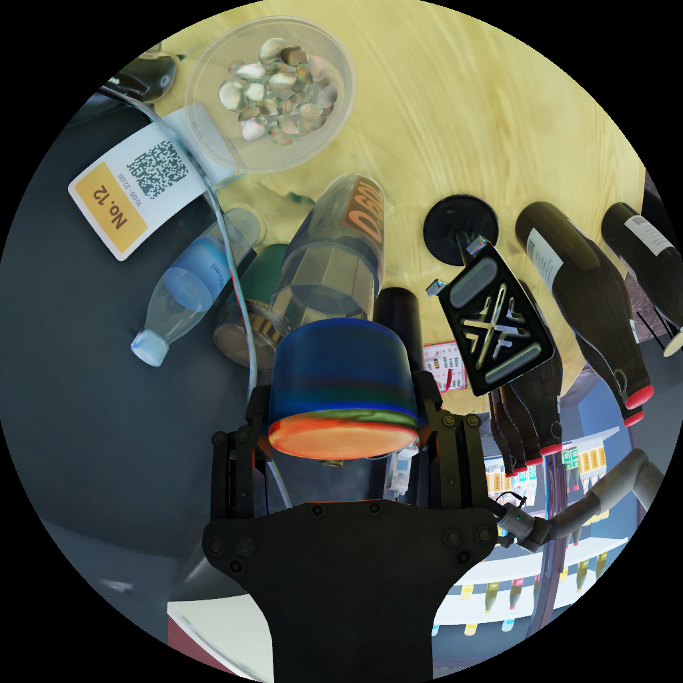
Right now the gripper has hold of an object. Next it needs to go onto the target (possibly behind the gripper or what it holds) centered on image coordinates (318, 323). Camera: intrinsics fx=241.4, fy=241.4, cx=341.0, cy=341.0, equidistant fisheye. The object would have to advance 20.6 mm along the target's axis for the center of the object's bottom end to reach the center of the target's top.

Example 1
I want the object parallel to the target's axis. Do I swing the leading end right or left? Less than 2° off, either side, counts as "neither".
Right
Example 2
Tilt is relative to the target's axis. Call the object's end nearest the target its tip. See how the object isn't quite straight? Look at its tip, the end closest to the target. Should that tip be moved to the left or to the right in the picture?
Right
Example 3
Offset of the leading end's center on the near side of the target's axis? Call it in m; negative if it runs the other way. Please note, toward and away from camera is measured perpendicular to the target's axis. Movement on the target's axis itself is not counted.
-0.0001
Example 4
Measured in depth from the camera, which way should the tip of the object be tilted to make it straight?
Toward the camera
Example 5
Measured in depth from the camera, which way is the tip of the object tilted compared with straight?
Away from the camera
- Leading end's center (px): x=340, y=362
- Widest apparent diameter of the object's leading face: 131 px
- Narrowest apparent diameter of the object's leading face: 74 px
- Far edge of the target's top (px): x=314, y=351
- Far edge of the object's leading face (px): x=331, y=391
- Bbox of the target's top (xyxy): [268, 282, 371, 353]
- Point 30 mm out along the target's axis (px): x=305, y=372
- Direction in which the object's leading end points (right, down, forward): [-0.04, -0.79, 0.62]
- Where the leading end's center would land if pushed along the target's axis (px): x=346, y=329
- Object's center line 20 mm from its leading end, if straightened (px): x=333, y=401
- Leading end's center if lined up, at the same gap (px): x=309, y=355
